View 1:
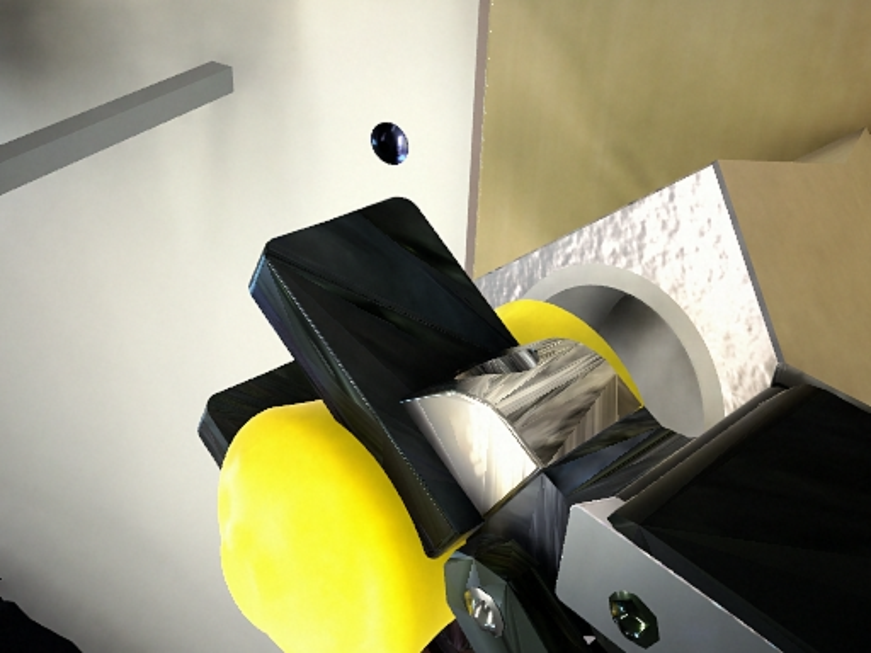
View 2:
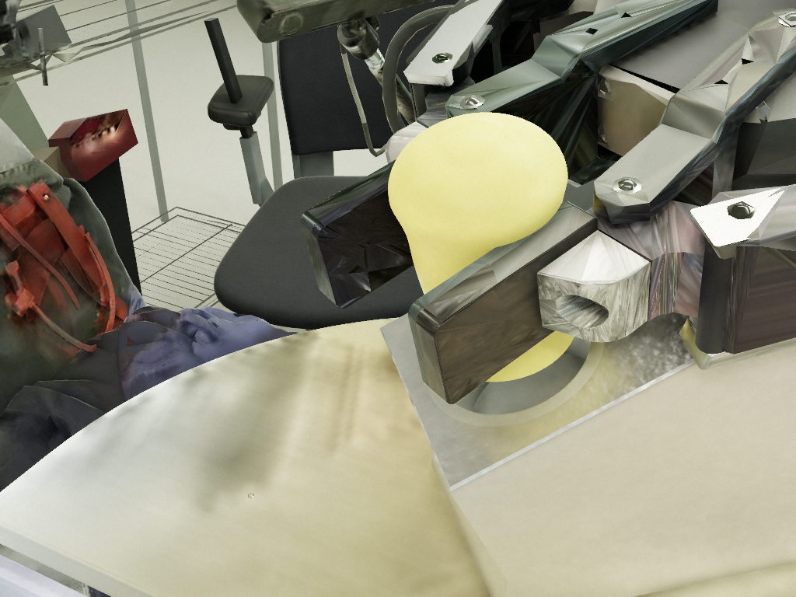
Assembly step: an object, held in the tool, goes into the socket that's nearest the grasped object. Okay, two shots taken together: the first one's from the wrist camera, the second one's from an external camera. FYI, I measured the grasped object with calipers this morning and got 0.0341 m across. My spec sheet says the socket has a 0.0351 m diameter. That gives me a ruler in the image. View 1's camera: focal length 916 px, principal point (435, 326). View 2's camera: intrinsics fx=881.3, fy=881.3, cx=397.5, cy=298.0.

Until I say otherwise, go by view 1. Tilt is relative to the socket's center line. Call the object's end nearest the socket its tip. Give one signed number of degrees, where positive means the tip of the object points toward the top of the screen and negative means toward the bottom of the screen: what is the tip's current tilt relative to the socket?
11
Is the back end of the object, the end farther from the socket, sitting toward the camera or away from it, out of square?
Away from it
